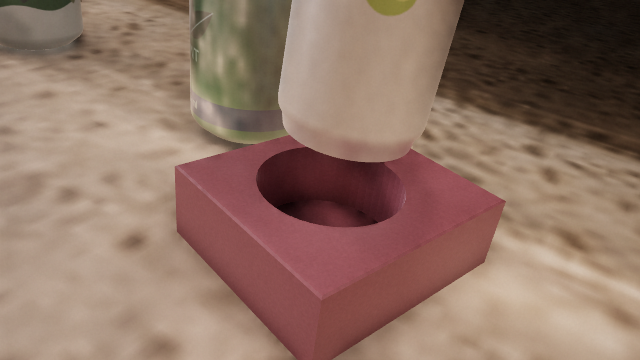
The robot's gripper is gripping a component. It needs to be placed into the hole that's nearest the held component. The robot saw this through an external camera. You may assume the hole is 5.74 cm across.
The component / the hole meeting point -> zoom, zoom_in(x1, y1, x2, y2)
zoom_in(190, 0, 520, 330)
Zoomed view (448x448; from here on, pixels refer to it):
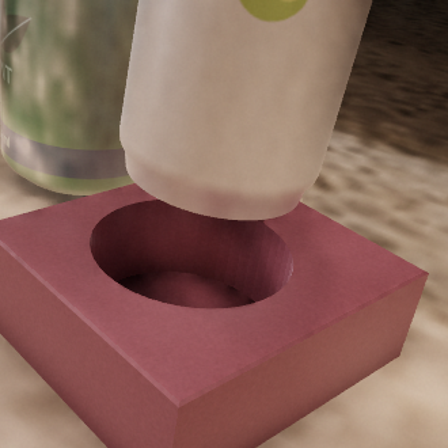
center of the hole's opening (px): [192, 247]
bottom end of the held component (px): [212, 179]
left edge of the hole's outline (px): [91, 232]
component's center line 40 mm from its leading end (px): [246, 29]
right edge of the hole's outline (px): [293, 262]
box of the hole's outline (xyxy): [89, 199, 293, 308]
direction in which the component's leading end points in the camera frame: [-0.18, 0.85, 0.49]
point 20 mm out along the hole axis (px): [201, 184]
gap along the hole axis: 21.3 mm
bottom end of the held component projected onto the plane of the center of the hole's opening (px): [202, 246]
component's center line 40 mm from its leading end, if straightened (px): [236, 29]

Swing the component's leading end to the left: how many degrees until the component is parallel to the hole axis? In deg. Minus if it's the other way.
-4

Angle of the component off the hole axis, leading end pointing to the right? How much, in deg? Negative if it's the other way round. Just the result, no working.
-4

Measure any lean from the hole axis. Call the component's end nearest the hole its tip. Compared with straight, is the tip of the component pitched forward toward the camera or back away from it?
The tip is pitched forward toward the camera.

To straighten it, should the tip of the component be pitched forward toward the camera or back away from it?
The tip should be pitched back away from the camera.

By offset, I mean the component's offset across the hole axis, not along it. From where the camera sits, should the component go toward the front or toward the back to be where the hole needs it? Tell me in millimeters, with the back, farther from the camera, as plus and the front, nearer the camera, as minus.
-1.4 mm
